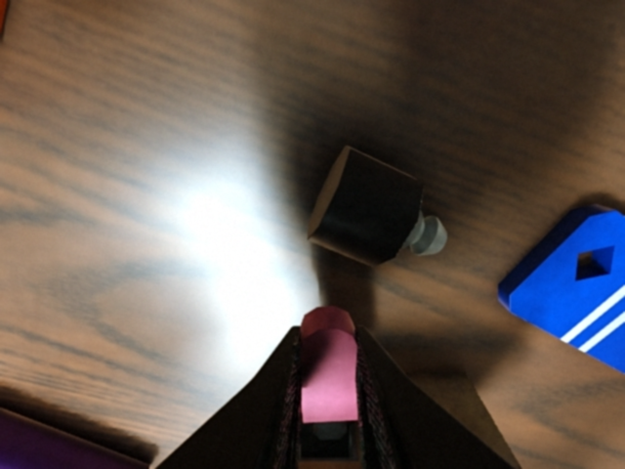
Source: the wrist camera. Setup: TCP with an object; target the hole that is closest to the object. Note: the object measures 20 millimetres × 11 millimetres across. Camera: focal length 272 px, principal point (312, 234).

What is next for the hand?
Turn the object 2° clockwise, as seen from its rear end. Move the object 0.23 cm left and 0.19 cm towards the camera. Then slide it straight in.

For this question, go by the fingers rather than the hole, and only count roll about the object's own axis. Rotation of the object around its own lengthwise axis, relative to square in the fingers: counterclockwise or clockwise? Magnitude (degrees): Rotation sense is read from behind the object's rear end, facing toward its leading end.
counterclockwise, 3°

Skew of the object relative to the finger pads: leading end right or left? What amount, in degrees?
right, 1°
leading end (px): (330, 433)
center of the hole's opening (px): (324, 440)
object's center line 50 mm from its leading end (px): (327, 338)
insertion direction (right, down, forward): [0.03, 0.92, 0.39]
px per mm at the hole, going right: 2.5
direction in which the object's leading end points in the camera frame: [0.04, 0.92, 0.40]
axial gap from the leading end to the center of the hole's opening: 0.10 cm
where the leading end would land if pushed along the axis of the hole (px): (330, 434)
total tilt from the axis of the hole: 1°
